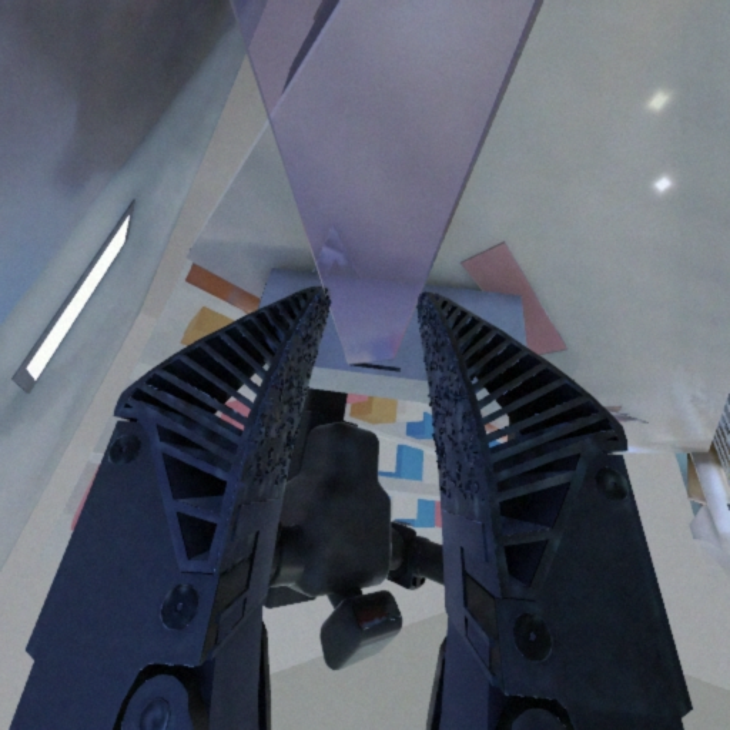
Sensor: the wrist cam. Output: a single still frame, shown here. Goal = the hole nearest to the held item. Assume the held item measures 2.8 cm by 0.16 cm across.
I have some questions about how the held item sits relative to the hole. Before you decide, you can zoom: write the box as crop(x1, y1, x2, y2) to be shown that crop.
crop(280, 200, 490, 410)
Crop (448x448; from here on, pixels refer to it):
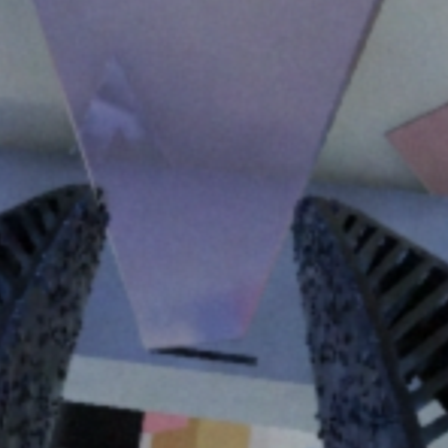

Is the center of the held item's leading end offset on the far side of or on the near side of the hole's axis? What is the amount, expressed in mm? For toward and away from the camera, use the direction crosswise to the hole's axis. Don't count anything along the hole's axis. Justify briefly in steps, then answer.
Leading end at [193, 343], hole at [202, 354]
Gap along the axis ≈ 11.4 mm
Pushed straight in, it lands at [193, 358]
Its miss has a component of 4.9 px to the near side
Scale that way ≈ 2.97 px/mm
Offset = 4.9 / 2.97 = 1.6 mm
Answer: 1.6 mm to the near side

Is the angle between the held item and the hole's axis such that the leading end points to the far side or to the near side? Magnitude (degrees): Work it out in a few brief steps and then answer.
Leading end at [193, 343]
50 mm back along its center line: [197, 290]
If it were straight, that would be at [199, 247]
The difference has a component of 40.9 px to the near side
At about 4.11 px/mm, that's 40.9 / 4.11 = 10.0 mm
Its back end leans asin(10.0 / 50) = 12° that way, so its leading end points to the far side
Answer: 12° to the far side

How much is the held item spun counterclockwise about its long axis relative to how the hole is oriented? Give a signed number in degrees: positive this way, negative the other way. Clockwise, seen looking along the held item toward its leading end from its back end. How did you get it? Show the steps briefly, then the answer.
Across its leading end, its midline runs from [146, 349] to [241, 338]
Matched to the hole, that would run from [146, 337] to [241, 350]
So it's rolled about 15° counterclockwise
Answer: 15

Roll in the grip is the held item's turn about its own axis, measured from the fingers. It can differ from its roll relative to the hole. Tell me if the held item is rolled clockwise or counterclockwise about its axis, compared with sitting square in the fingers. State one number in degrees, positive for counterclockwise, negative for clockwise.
11

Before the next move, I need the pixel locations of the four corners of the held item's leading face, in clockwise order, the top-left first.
[145, 346], [241, 335], [241, 340], [146, 352]

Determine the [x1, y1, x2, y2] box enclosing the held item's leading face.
[145, 335, 241, 352]

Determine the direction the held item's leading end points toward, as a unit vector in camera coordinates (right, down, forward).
[0.01, 0.21, 0.98]

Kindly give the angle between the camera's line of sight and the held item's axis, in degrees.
13

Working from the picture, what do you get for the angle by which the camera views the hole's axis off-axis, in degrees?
23
